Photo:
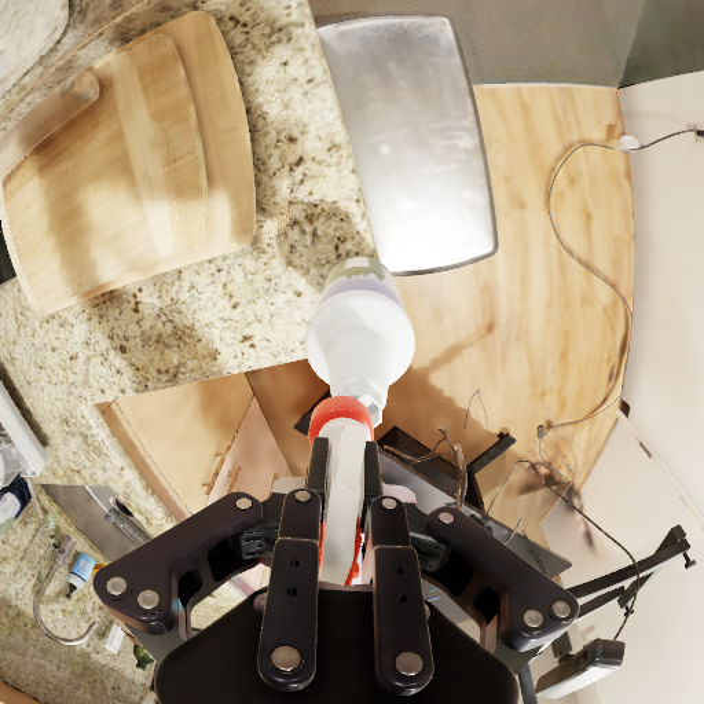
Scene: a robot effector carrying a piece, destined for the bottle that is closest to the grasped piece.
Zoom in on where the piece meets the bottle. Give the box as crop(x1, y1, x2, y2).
crop(270, 340, 540, 610)
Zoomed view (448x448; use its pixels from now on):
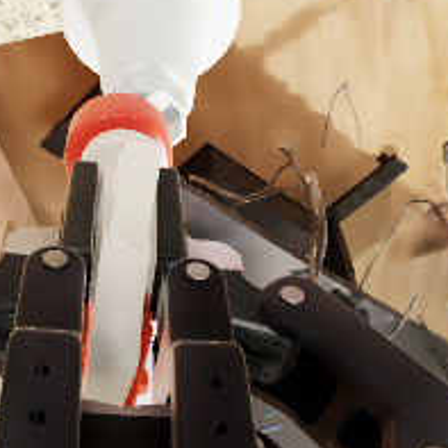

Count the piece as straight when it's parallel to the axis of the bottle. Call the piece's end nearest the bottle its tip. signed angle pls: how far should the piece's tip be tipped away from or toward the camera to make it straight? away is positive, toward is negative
-11°

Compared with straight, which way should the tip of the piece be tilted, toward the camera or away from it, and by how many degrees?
Toward the camera, 11°

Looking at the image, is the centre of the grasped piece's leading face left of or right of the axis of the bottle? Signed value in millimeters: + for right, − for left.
-9.2

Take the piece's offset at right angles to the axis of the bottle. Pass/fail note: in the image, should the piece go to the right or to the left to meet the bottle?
To the right
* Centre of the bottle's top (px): (147, 123)
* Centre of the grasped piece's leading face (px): (118, 139)
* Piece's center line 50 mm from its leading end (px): (118, 228)
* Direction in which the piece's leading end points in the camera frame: [-0.03, -0.26, 0.97]
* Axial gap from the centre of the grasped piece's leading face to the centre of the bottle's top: 6.7 mm
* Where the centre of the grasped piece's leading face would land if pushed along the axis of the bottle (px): (119, 126)
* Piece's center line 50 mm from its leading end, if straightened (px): (108, 256)
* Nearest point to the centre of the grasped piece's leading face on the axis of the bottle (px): (147, 136)
